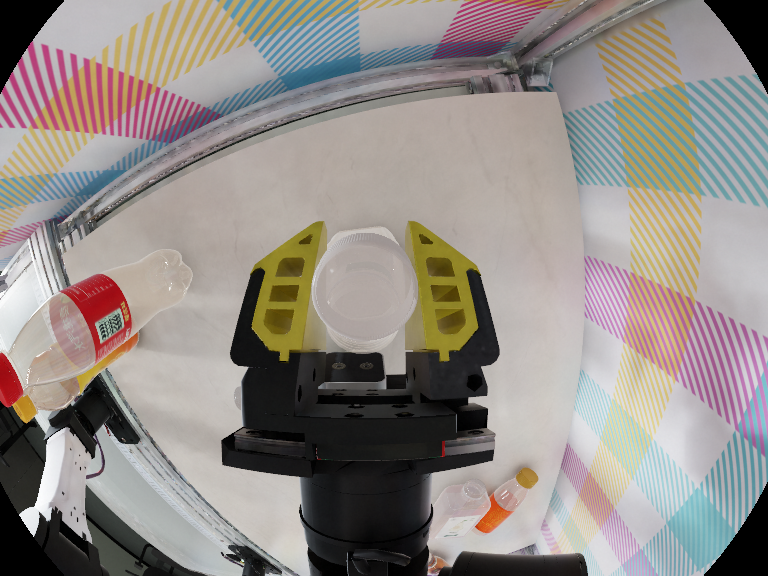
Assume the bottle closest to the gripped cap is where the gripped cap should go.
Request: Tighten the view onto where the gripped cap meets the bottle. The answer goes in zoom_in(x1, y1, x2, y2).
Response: zoom_in(250, 120, 530, 400)
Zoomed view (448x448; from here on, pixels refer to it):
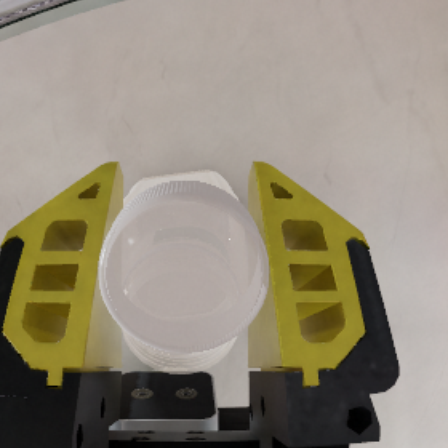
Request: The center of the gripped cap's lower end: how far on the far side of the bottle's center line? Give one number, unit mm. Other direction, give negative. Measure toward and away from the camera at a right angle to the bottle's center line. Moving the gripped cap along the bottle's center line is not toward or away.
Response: -24.0
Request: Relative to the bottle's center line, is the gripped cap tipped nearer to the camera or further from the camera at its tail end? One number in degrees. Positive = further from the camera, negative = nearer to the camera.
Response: +2
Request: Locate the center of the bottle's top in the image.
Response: (180, 323)
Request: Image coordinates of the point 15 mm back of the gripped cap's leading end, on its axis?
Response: (183, 279)
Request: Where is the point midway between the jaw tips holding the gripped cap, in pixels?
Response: (185, 165)
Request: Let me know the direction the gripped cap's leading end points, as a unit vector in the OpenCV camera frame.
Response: [-0.05, -0.35, 0.94]
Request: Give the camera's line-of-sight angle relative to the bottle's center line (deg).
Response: 24 deg
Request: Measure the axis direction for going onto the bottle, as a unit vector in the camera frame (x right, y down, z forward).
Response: [-0.06, -0.31, 0.95]
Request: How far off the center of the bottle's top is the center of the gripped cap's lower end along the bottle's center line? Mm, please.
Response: 12.1 mm
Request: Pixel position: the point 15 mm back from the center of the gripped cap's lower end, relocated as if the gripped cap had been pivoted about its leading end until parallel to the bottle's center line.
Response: (184, 276)
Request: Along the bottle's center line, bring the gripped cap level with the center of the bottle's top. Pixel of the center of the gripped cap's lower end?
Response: (184, 245)
